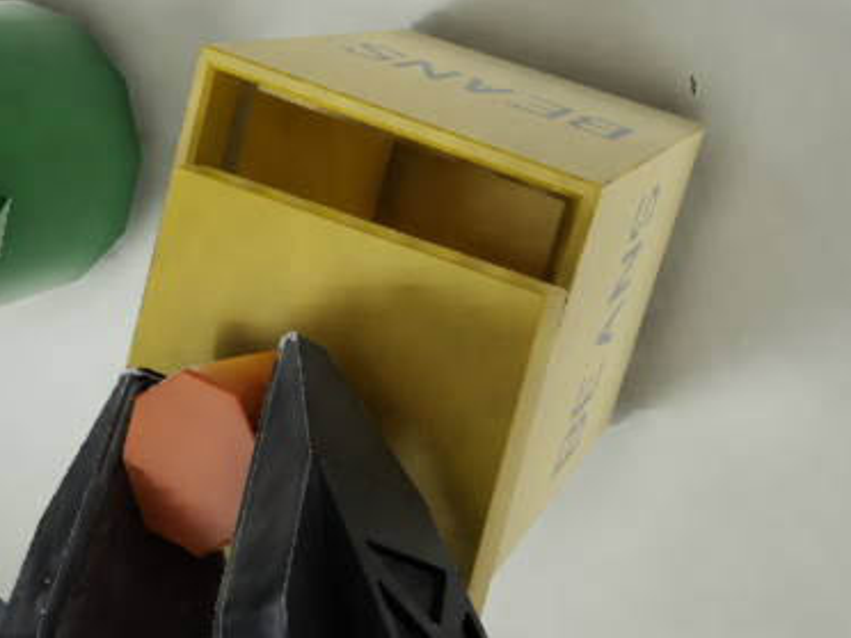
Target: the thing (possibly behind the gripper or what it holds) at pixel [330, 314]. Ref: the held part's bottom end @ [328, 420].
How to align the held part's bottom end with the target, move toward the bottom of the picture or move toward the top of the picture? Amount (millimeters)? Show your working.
Leading end at [328, 420], target at [330, 314]
Gap along the axis ≈ 10.0 mm
Pushed straight in, it lands at [365, 394]
Its miss has a component of 73.9 px toward the bottom of the picture
Scale that way ≈ 8.23 px/mm
Offset = 73.9 / 8.23 = 9.0 mm
Final answer: 9.0 mm up
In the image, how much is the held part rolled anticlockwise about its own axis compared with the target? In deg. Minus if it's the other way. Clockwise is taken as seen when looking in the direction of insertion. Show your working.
Across its leading end, its midline runs from [279, 612] to [378, 224]
Matched to the target, that would run from [267, 605] to [391, 229]
So it's rolled about 4° anticlockwise
Final answer: 4
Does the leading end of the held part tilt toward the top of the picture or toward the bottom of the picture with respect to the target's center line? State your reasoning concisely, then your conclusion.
Leading end at [328, 420]
20 mm back along its center line: [225, 451]
If it were straight, that would be at [238, 484]
The difference has a component of 29.7 px toward the top of the picture
At about 10.01 px/mm, that's 29.7 / 10.01 = 3.0 mm
Its back end leans asin(3.0 / 20) = 9° that way, so its leading end points toward the bottom of the picture
Final answer: Down
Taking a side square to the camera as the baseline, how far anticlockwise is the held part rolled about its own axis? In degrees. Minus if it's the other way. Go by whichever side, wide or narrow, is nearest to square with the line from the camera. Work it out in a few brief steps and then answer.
Across its leading end, its midline runs from [279, 612] to [378, 224]
Square to the camera, that would run from [389, 632] to [273, 225]
So it's rolled about 36° clockwise
Final answer: -36
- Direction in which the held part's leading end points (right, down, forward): [0.53, 0.08, 0.85]
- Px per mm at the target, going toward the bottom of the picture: 8.2
